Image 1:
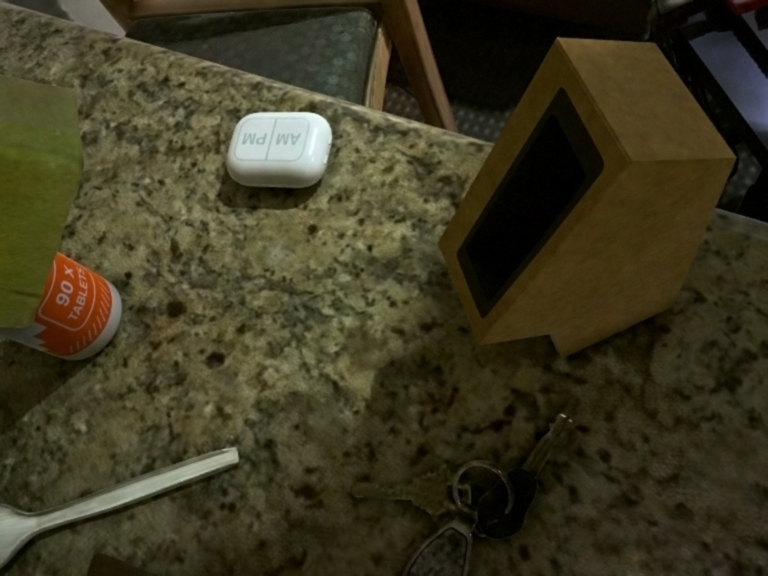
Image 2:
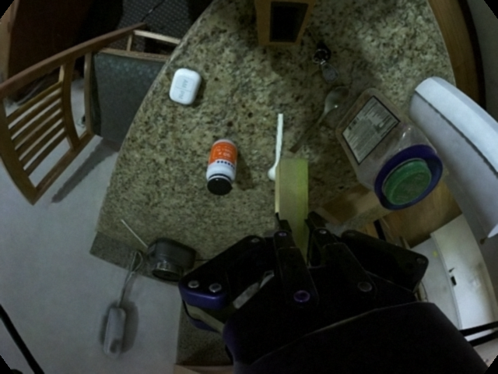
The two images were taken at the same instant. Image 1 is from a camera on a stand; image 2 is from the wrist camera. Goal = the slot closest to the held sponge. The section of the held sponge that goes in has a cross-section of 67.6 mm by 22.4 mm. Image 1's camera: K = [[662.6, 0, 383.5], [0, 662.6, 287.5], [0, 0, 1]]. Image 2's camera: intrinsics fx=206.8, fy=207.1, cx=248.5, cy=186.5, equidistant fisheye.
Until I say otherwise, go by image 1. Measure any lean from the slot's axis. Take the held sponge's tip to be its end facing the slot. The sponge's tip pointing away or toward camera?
away
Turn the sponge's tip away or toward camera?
toward
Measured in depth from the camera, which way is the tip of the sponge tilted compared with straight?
Away from the camera
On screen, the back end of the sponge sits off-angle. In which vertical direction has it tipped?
Up
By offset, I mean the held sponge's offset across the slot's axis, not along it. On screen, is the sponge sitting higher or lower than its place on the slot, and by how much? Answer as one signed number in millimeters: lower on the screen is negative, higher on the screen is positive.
+7 mm
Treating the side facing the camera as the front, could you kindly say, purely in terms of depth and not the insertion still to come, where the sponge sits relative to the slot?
In front of it
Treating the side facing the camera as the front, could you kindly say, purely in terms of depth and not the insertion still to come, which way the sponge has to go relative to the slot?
Toward the back
